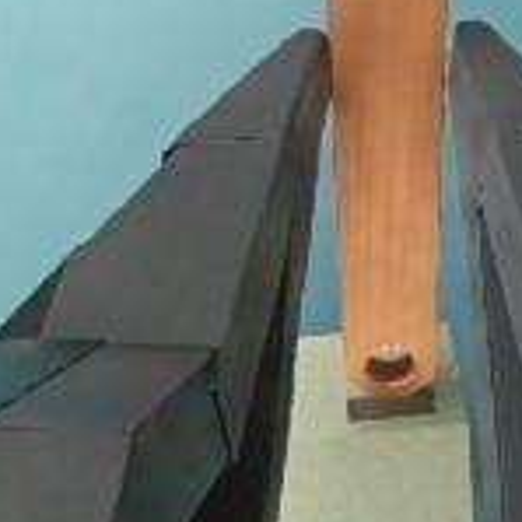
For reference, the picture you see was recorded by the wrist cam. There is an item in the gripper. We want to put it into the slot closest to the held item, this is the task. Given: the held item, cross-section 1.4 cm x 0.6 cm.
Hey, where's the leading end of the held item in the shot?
[390, 384]
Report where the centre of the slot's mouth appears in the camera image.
[391, 405]
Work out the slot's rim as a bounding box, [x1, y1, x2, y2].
[346, 389, 438, 423]
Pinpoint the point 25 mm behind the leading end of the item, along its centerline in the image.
[388, 266]
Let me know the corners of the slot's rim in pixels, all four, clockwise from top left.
[346, 398], [434, 389], [438, 413], [347, 423]
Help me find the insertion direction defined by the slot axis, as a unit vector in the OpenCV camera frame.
[0.06, 0.80, 0.60]
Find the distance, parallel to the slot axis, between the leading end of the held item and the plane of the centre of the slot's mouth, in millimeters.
2.4 mm
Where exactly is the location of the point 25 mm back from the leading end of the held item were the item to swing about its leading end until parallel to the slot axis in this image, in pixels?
[375, 249]
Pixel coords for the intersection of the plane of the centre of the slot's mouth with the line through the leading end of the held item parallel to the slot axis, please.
[391, 396]
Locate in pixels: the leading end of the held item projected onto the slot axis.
[390, 394]
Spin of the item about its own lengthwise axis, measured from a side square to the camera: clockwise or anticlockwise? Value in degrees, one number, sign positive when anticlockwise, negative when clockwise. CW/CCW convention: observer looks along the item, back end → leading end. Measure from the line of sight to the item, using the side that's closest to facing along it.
1
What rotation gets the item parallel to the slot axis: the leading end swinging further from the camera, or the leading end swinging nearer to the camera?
Nearer
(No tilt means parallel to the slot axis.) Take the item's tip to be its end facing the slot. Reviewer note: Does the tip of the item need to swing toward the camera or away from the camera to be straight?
The tip needs to swing 11° toward the camera.
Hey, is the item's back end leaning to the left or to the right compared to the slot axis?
Right
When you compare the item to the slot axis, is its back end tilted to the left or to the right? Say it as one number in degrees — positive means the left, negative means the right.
-4
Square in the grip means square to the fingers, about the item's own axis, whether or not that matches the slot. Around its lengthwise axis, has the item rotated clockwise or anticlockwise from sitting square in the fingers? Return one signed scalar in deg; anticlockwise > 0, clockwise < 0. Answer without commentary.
0
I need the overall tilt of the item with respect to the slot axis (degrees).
11
